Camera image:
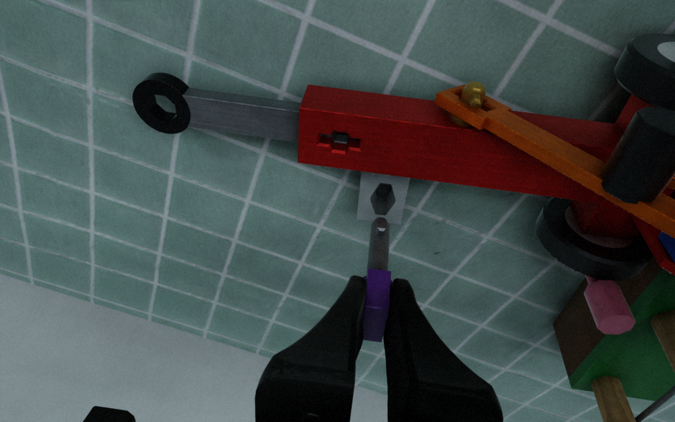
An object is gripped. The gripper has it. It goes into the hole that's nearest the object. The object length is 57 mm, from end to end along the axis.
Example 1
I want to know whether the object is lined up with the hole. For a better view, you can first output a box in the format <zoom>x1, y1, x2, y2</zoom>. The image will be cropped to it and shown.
<zoom>290, 100, 490, 300</zoom>
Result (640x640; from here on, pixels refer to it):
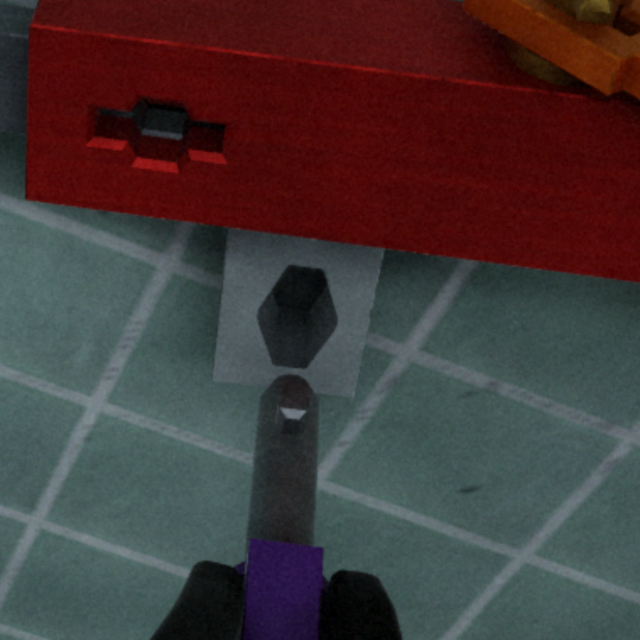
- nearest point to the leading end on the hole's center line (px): [292, 392]
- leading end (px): [290, 381]
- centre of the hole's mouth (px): [297, 318]
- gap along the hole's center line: 17.0 mm
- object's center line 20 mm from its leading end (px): [283, 485]
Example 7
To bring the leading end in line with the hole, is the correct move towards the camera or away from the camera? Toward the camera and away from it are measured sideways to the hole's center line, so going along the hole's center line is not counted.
away
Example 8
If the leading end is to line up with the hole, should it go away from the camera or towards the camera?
away
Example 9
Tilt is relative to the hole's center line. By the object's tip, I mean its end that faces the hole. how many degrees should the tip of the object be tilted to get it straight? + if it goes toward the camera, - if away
-3°
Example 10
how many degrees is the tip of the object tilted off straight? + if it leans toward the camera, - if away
+3°
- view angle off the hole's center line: 40°
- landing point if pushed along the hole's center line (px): [295, 308]
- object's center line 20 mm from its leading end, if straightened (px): [284, 479]
